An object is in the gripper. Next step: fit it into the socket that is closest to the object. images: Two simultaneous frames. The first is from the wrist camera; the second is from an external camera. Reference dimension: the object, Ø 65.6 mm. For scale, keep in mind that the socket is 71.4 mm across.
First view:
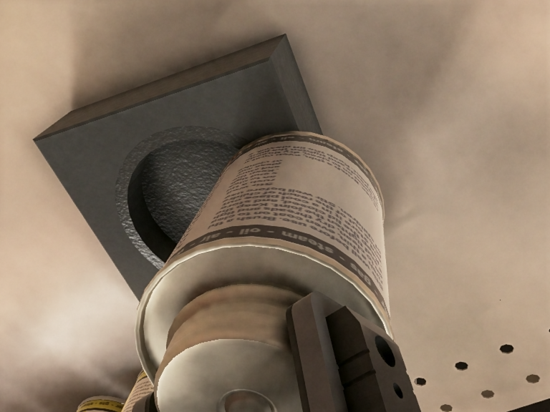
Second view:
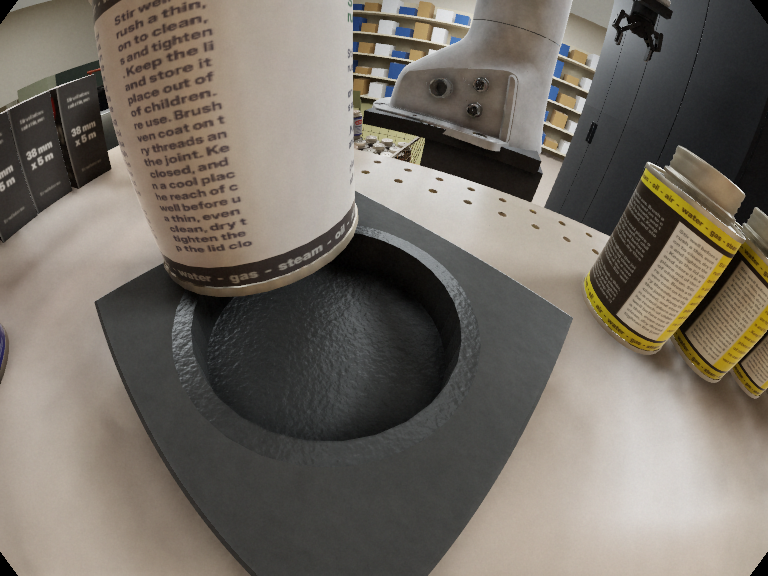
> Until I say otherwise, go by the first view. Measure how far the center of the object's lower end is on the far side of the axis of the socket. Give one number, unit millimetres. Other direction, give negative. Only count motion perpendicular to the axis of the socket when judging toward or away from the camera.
-22.6
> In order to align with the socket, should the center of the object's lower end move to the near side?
No
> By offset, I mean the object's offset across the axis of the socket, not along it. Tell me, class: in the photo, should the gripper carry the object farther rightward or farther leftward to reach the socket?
It should carry it farther leftward.
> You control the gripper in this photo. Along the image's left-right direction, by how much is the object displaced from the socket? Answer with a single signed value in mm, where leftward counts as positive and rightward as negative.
-31.6 mm
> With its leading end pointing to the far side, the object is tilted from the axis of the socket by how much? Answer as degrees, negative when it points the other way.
7.0
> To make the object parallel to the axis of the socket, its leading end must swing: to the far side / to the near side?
Near side
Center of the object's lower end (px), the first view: (297, 212)
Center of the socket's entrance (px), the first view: (209, 217)
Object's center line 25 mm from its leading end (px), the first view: (288, 245)
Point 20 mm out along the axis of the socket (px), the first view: (193, 246)
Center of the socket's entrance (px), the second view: (326, 306)
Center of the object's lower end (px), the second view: (257, 224)
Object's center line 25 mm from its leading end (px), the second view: (242, 152)
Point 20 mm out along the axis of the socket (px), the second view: (329, 244)
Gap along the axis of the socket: 4.7 mm
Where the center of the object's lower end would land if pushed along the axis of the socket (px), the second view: (258, 236)
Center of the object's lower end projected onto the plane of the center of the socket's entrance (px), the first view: (299, 205)
